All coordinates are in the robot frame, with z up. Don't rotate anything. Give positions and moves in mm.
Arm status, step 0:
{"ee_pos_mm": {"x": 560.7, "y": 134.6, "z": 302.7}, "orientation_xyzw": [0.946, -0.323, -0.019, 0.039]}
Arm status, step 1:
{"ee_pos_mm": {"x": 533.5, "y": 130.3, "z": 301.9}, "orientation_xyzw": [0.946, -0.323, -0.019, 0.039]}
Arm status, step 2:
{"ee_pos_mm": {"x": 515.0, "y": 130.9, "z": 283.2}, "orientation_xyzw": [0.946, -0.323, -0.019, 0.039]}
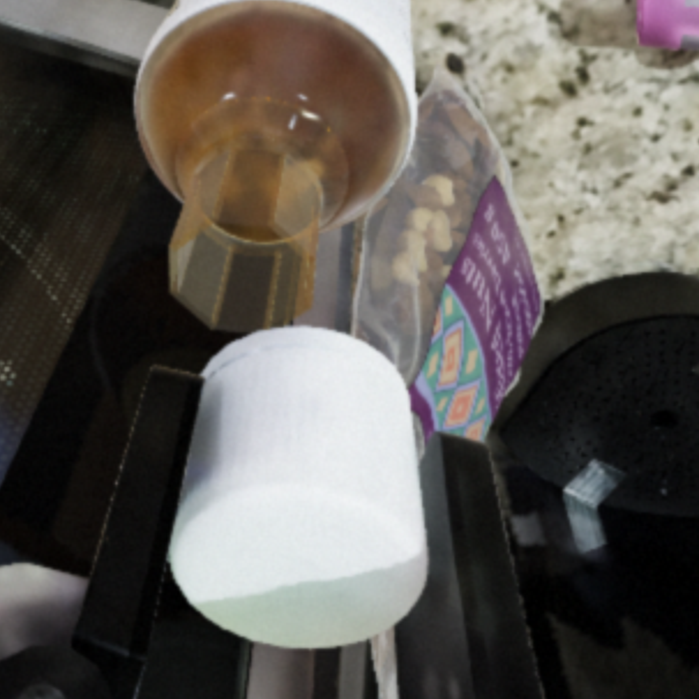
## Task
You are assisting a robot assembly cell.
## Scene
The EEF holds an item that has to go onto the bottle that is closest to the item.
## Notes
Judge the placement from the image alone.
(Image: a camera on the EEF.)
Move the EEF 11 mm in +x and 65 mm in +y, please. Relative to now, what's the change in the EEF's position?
{"x": 11.0, "y": 65.0, "z": 0.0}
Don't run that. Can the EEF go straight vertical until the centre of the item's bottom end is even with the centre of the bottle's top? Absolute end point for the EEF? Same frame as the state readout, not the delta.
{"x": 515.0, "y": 130.9, "z": 260.6}
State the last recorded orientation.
[0.946, -0.323, -0.019, 0.039]
